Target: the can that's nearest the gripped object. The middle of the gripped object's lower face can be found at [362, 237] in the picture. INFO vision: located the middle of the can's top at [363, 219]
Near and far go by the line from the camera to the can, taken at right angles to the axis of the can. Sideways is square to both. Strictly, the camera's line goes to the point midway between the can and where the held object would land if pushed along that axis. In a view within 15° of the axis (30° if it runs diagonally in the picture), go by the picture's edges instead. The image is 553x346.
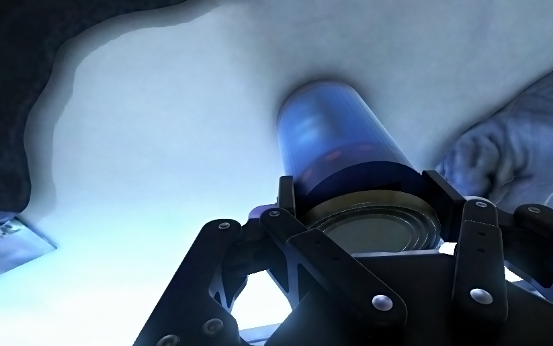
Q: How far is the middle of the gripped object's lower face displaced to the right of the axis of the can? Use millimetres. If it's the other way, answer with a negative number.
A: -4.1

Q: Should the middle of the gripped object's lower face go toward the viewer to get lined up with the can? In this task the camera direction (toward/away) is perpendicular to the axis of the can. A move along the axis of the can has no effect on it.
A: Yes

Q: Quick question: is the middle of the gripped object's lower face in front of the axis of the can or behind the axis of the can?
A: Behind

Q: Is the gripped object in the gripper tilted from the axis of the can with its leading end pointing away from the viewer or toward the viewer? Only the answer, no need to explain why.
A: Toward

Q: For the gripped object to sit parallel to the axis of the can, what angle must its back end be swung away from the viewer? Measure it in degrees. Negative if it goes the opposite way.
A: -6

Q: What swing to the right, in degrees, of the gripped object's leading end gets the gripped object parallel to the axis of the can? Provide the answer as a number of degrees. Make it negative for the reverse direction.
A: -9

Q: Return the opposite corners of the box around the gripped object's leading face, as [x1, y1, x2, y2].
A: [289, 189, 437, 271]

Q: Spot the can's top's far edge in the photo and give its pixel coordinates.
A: [379, 257]

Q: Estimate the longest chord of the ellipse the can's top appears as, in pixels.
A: 140 px

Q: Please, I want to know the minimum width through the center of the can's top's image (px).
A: 93 px

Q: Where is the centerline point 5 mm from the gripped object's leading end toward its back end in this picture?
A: [364, 246]

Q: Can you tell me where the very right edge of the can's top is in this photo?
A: [430, 192]

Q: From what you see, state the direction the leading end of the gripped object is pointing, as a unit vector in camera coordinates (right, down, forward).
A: [-0.07, -0.73, 0.68]

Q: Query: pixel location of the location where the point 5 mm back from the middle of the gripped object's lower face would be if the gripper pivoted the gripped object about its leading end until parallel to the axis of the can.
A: [365, 245]

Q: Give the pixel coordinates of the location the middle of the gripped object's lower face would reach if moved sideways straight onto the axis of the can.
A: [368, 230]

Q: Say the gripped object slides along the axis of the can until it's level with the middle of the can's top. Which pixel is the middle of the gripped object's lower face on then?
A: [358, 226]
